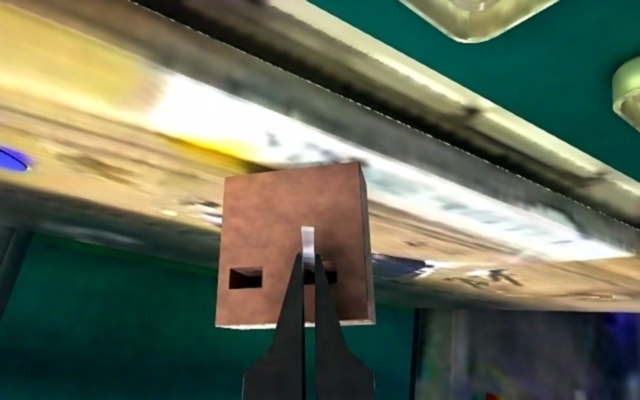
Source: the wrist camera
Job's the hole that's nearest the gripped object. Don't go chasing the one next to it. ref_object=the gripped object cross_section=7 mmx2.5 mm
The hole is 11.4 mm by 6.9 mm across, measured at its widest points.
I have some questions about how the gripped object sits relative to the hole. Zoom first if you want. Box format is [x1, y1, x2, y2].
[230, 200, 370, 340]
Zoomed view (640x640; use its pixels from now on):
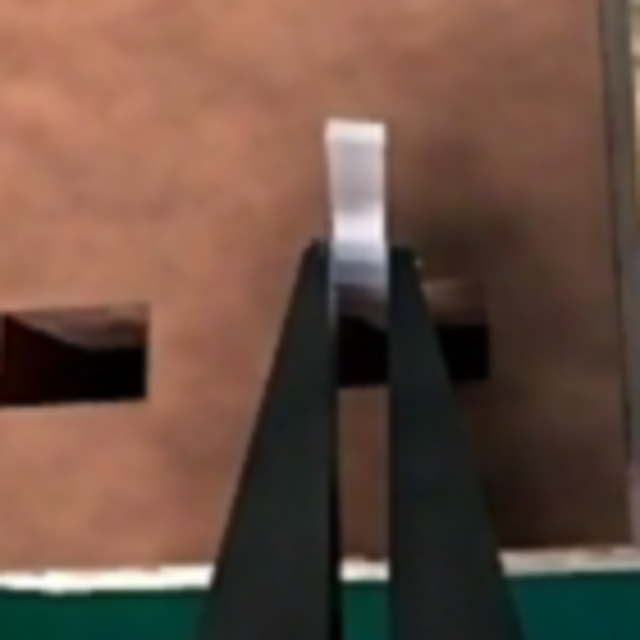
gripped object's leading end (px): (362, 298)
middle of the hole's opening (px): (405, 333)
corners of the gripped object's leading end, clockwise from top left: (310, 276), (416, 283), (413, 320), (307, 313)
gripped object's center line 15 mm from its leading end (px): (358, 224)
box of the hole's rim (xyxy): [323, 277, 489, 389]
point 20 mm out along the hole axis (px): (327, 273)
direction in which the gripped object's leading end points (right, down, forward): [-0.01, 0.43, 0.90]
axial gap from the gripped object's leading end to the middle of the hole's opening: 4 mm
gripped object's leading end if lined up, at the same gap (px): (389, 321)
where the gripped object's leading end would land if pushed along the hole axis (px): (378, 310)

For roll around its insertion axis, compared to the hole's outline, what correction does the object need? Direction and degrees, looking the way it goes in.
Counterclockwise 4.5°

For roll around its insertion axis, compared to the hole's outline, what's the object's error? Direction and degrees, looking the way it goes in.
Clockwise 4.5°

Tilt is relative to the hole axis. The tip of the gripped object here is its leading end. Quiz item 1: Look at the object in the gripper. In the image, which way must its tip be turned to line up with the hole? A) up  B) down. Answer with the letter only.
A

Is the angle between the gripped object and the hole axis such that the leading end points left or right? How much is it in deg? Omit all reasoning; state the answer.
13.2° left

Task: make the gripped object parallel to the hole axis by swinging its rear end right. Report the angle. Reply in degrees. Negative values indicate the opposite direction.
-13.2

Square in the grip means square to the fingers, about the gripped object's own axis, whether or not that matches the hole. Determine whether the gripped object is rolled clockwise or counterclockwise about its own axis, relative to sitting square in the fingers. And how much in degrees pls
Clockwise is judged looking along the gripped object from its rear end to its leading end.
5.3° clockwise

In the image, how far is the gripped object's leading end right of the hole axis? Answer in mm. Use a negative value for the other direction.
-2

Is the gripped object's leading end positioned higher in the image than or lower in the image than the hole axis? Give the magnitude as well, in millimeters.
2 mm higher

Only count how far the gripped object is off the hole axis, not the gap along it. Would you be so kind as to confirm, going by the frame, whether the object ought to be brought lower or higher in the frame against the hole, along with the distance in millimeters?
Lower, 2 mm
